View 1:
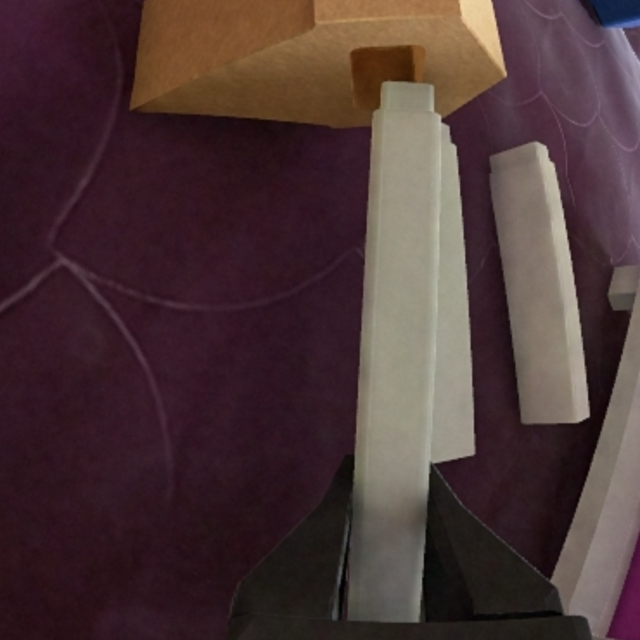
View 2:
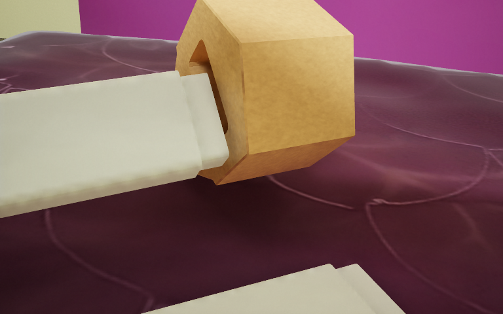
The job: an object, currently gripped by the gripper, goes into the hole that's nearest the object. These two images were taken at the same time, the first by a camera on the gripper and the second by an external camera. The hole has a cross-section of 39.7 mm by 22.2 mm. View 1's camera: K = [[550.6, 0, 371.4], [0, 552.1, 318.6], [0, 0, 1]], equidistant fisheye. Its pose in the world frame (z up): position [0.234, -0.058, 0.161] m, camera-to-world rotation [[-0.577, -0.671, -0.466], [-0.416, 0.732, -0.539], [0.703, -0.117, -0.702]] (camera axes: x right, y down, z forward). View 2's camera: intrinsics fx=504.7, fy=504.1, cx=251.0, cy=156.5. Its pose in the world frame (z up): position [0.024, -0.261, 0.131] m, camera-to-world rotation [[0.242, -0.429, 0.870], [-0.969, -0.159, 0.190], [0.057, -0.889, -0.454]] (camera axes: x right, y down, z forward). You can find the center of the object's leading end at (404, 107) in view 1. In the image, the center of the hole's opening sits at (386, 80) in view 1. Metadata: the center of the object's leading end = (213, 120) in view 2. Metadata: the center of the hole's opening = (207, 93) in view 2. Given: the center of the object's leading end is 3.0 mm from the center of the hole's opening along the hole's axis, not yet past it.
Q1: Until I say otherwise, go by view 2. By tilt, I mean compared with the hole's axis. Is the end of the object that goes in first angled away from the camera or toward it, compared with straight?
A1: toward
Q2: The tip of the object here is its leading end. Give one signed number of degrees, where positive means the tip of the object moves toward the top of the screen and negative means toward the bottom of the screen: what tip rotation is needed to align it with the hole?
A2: -1.8
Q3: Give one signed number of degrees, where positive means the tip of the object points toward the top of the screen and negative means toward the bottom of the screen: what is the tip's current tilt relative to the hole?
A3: 1.8
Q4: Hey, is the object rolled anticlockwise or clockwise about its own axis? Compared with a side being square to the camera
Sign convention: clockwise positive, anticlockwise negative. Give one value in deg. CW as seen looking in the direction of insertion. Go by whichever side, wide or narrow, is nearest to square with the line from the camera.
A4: -18.4
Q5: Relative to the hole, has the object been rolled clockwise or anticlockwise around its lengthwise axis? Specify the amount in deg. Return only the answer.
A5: clockwise, 1.5°
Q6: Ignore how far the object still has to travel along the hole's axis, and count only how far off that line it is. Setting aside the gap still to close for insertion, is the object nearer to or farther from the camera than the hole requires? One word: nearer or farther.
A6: nearer
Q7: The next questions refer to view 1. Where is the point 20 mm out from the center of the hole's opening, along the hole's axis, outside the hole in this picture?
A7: (391, 137)
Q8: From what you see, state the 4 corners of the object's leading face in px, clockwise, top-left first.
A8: (382, 80), (434, 84), (423, 130), (378, 128)
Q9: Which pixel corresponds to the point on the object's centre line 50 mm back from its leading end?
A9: (399, 251)
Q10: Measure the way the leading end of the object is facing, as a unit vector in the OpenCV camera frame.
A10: [0.05, -0.99, 0.11]
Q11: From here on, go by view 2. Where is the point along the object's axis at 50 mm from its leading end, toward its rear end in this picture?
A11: (78, 143)
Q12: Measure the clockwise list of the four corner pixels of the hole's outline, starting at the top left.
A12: (202, 35), (229, 128), (212, 149), (187, 63)
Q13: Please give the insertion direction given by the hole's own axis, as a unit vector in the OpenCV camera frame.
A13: [0.89, -0.16, 0.43]
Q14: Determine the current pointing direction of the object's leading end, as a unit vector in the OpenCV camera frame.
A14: [0.93, -0.19, 0.32]
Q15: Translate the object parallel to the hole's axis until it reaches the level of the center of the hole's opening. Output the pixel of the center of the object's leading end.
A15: (221, 119)
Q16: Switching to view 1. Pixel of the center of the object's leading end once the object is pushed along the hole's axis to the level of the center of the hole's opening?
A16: (403, 100)
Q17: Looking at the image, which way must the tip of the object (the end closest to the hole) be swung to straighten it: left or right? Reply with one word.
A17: left
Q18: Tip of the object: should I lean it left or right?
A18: Left.
